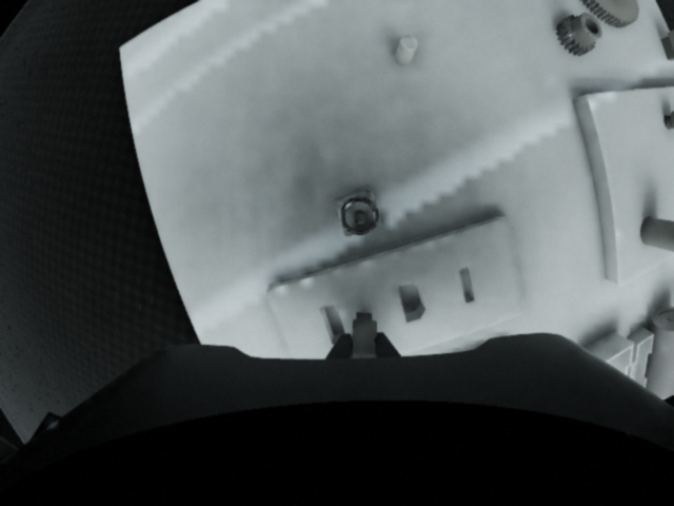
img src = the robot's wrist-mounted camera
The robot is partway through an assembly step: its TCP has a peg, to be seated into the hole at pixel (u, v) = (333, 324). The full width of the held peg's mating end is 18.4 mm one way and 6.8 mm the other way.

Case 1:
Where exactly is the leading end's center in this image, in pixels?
[362, 330]

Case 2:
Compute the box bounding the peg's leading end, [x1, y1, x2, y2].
[353, 312, 371, 347]

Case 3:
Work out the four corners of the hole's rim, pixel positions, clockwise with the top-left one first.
[319, 307], [335, 303], [347, 340], [332, 344]

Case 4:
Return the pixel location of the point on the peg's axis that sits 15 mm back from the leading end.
[363, 348]

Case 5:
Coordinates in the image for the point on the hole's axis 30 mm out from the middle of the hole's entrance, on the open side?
[329, 355]

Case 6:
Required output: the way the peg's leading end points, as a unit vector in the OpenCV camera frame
[0.05, -0.30, 0.95]

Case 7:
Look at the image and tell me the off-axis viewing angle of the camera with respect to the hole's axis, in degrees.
23.2

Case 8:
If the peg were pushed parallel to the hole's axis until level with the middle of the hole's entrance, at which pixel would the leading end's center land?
[362, 328]

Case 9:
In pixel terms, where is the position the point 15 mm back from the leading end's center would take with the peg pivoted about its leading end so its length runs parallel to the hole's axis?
[363, 344]

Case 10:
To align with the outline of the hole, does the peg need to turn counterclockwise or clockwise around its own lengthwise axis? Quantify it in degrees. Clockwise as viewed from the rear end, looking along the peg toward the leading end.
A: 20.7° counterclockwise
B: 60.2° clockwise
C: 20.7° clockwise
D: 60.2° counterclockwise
A

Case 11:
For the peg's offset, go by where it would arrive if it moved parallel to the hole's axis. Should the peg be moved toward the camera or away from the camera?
toward the camera

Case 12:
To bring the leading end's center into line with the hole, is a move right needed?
no

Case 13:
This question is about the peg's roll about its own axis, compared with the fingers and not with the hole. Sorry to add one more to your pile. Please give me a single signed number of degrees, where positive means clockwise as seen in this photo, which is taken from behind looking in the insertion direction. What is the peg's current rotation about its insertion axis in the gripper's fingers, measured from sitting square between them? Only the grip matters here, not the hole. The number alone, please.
6.0

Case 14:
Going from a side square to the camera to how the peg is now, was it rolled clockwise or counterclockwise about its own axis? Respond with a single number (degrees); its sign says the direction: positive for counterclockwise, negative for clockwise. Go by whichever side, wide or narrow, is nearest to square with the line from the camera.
-7.1

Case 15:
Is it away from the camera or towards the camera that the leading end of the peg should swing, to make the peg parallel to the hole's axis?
away

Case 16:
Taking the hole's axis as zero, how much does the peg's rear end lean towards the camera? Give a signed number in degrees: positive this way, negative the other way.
-7.0
